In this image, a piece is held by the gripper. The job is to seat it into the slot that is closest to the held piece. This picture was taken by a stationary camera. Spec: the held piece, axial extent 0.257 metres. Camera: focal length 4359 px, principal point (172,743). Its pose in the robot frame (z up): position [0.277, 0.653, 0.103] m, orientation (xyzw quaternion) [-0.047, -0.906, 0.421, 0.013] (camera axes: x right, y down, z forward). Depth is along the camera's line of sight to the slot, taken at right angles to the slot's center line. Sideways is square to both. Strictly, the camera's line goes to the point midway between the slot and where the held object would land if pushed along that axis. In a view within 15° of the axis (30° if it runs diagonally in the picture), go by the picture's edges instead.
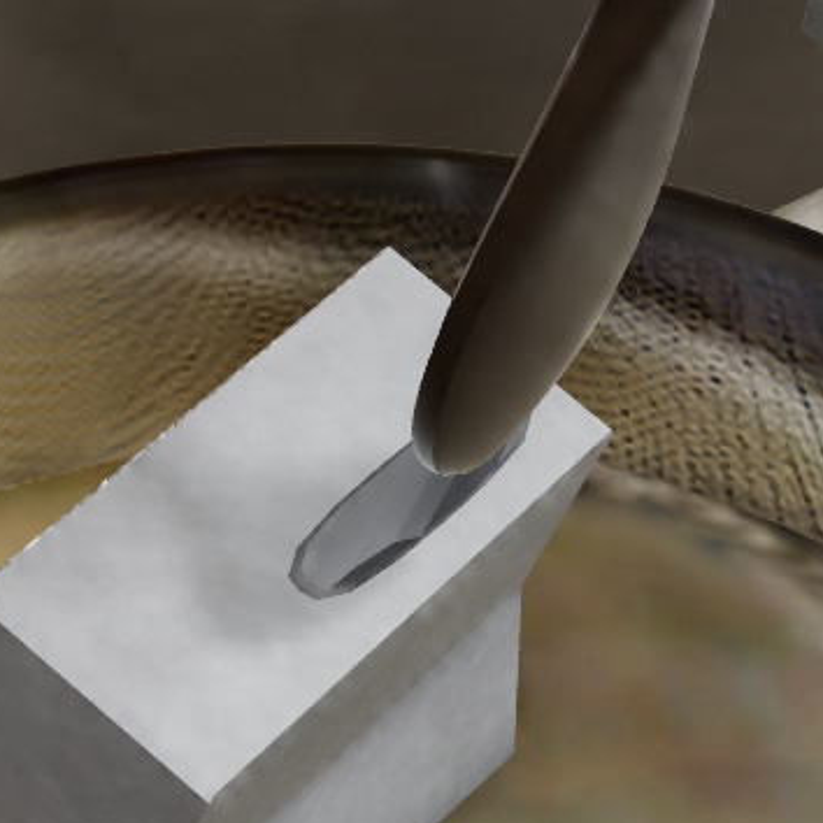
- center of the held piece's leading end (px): (474,448)
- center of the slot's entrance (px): (412,493)
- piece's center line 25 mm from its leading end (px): (538,296)
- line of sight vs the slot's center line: 41°
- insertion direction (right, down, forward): [-0.27, 0.53, 0.80]
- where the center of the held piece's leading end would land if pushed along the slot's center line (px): (400,581)
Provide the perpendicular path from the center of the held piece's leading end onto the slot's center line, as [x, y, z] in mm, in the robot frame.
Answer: [-3.1, -12.6, 3.1]
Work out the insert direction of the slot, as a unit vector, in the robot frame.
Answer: [0.26, -0.29, -0.92]
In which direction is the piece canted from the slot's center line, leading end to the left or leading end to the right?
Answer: right
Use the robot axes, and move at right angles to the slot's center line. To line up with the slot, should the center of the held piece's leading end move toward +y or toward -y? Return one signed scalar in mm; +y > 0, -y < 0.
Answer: -12.6
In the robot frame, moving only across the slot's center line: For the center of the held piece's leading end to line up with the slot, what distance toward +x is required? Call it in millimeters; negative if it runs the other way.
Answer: -3.1
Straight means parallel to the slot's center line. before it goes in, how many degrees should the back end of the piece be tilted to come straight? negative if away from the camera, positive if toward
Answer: +2°
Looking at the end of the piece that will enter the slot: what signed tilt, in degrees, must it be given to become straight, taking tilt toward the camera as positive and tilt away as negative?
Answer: -2°
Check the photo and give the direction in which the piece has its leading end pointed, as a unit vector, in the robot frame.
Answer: [0.21, -0.23, -0.95]
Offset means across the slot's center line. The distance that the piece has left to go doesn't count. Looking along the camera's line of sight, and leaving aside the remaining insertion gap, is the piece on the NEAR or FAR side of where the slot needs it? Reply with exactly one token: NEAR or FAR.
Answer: NEAR
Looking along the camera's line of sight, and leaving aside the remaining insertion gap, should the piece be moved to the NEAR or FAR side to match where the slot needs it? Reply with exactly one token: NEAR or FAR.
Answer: FAR
